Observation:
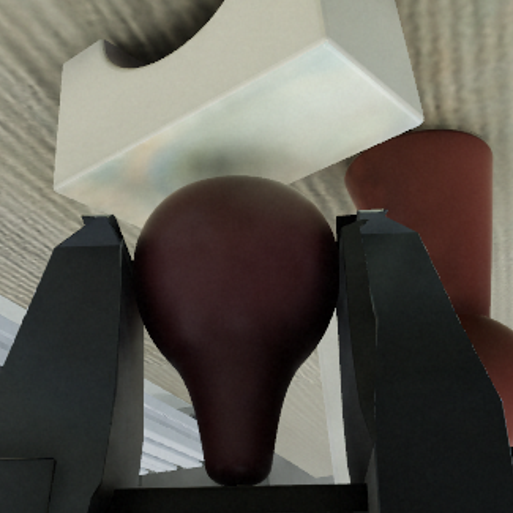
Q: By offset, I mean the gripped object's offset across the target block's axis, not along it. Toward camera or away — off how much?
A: 3.1 mm away from the camera.
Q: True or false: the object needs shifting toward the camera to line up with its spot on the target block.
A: True
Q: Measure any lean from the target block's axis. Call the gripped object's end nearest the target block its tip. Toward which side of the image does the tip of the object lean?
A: Right
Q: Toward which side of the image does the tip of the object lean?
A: Right
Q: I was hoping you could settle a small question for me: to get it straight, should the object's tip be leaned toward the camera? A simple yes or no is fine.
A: Yes
